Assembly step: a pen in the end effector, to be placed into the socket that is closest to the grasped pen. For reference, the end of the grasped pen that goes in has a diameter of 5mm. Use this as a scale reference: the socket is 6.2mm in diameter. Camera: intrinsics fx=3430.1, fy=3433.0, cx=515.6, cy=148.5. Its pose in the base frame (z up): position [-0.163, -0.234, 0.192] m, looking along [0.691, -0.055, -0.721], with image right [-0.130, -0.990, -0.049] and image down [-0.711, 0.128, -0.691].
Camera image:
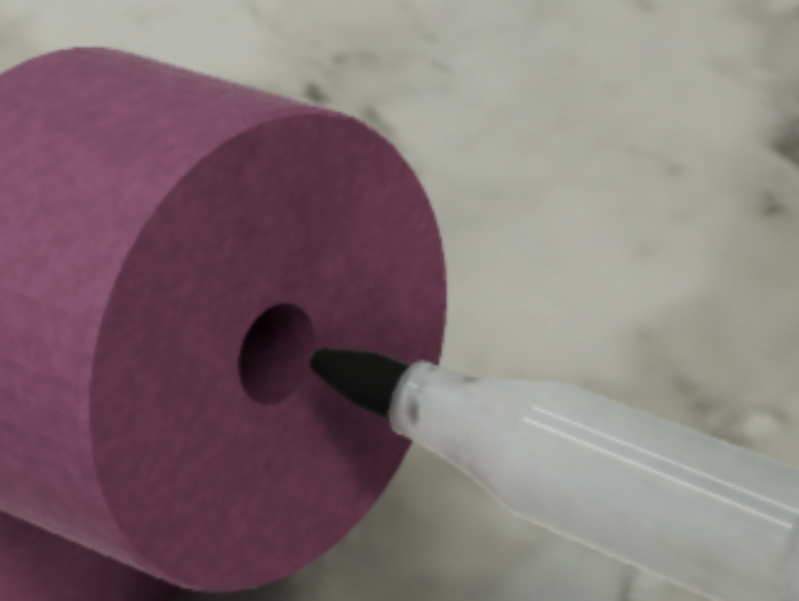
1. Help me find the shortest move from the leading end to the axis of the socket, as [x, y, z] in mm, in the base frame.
[-0.4, 0.3, -0.2]
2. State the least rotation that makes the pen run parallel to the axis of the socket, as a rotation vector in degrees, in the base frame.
[-10, 8, -7]
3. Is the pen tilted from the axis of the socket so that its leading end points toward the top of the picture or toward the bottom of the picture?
Up
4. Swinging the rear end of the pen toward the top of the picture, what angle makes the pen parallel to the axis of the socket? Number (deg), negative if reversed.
2.0
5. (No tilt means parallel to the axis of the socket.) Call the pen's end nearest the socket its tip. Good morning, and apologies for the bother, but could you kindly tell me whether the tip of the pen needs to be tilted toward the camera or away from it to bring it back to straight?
Away
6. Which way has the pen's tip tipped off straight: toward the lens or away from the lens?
Toward the lens, by 14.2°.
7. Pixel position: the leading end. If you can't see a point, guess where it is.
(312, 357)
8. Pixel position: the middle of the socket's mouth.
(277, 354)
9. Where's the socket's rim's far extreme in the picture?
(310, 365)
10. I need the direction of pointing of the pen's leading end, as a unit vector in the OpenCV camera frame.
[-0.84, -0.30, 0.45]
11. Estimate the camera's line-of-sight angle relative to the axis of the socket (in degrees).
46.8
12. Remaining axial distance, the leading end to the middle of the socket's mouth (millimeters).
2.7 mm
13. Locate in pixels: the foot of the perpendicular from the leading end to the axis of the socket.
(308, 365)
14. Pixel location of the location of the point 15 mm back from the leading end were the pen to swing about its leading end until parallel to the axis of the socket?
(497, 422)
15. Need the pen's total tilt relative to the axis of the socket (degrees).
14.4
